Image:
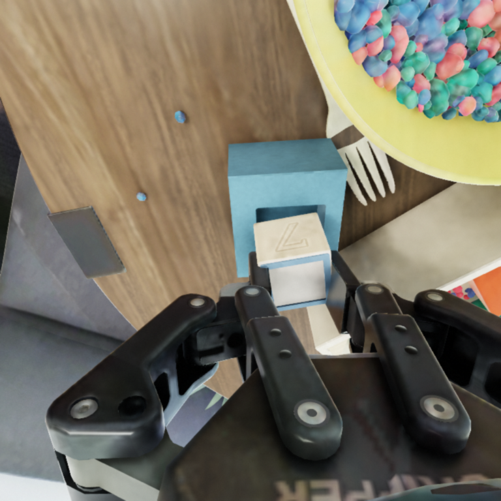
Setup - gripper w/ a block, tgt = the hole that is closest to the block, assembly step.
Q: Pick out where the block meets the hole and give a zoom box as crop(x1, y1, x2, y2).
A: crop(200, 160, 350, 310)
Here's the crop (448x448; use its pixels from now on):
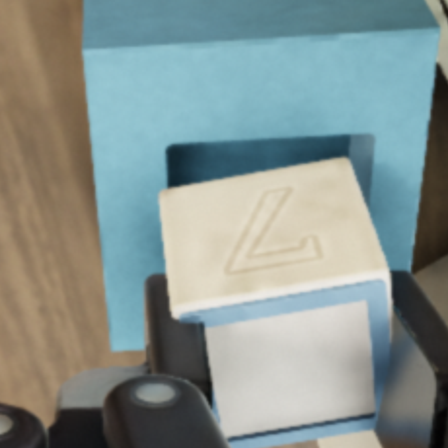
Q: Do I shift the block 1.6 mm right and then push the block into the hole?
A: Not yet. Turn the block 8° clockwise, as seen from its rear end. Then make that move, and guide it straight in.
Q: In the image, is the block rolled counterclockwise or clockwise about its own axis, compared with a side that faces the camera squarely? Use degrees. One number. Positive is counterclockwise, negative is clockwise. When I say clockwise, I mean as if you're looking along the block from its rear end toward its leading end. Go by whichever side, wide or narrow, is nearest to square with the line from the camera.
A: -4
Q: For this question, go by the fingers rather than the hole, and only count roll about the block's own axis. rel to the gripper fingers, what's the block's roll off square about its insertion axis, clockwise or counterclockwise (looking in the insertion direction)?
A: counterclockwise
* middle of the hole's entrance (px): (268, 224)
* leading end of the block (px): (263, 246)
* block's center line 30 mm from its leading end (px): (294, 373)
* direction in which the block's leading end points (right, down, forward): [-0.06, -0.62, 0.78]
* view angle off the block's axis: 38°
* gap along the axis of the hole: 6.6 mm
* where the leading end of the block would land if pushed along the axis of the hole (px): (258, 223)
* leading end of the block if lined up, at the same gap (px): (273, 247)
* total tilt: 1°
